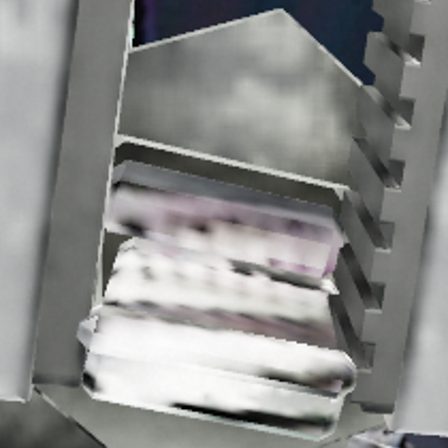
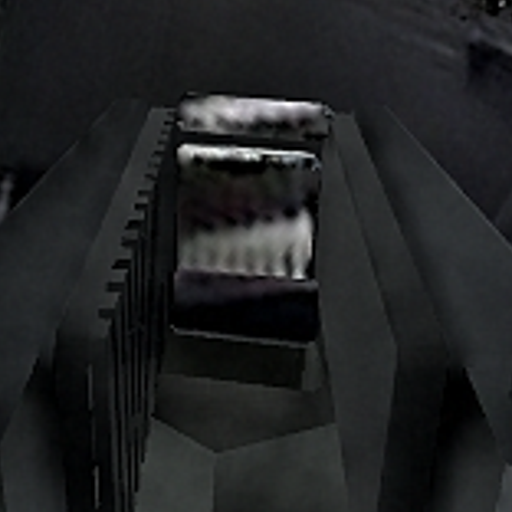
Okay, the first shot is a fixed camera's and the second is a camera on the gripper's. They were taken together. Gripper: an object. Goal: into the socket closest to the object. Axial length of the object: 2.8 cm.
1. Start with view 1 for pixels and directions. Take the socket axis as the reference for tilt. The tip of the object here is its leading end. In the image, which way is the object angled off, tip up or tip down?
Tip up
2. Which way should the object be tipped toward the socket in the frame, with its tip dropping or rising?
dropping
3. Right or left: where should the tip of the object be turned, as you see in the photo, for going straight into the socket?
left
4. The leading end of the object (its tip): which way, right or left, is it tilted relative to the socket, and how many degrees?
Right, 3°
